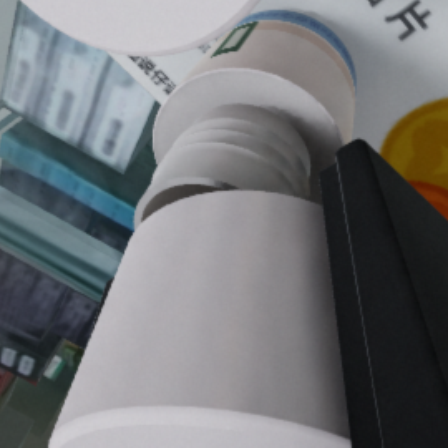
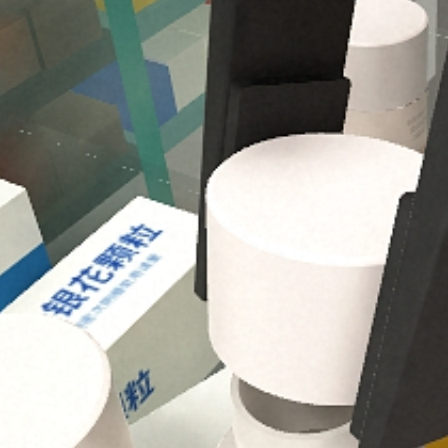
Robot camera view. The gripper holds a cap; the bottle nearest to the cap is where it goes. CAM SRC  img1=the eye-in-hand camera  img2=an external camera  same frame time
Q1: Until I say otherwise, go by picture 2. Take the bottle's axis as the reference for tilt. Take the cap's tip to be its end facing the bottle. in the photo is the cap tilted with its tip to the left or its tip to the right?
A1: left
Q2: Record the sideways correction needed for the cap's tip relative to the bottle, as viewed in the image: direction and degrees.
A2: Right, 7°
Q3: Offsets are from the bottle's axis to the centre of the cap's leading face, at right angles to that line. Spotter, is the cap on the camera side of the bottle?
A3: No
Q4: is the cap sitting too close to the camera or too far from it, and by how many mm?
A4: too far from the camera, 7.9 mm
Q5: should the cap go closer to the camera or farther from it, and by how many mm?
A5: closer to the camera, 7.9 mm
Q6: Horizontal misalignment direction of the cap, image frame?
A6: right
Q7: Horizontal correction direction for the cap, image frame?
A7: left
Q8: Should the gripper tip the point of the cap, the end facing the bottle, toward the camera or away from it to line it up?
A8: Away from it
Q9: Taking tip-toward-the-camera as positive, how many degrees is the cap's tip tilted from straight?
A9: 6 degrees
